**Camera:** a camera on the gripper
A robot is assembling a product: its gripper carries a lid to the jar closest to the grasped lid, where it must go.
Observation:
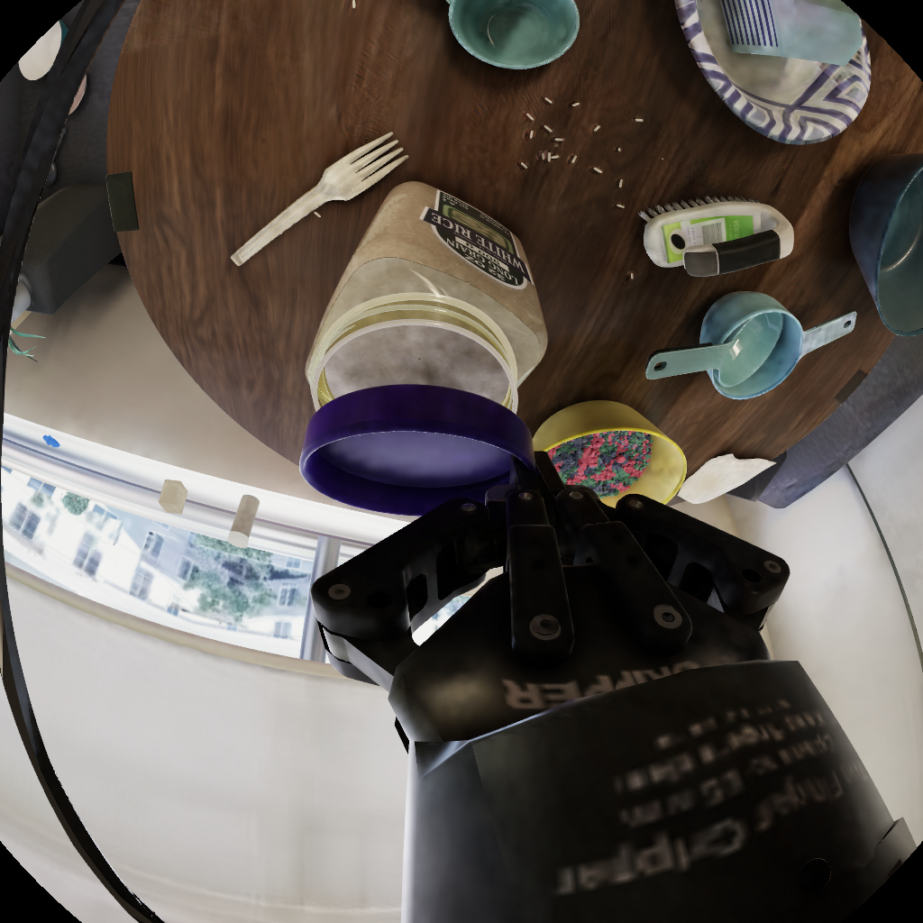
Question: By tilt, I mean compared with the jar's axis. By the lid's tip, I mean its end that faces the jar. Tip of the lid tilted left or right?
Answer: Left
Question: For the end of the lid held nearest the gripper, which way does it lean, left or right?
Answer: right
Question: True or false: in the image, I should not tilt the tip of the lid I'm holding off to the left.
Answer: True
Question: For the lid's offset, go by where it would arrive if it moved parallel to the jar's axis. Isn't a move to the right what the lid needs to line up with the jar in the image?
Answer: No
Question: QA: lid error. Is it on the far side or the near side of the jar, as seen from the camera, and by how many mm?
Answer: Far side, 7.6 mm
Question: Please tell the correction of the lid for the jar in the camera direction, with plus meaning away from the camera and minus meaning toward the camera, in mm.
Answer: -7.6 mm
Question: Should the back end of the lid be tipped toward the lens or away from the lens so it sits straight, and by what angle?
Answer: Toward the lens, 14°
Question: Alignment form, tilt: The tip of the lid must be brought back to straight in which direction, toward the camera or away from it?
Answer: The tip must be brought back 14° away from the camera.
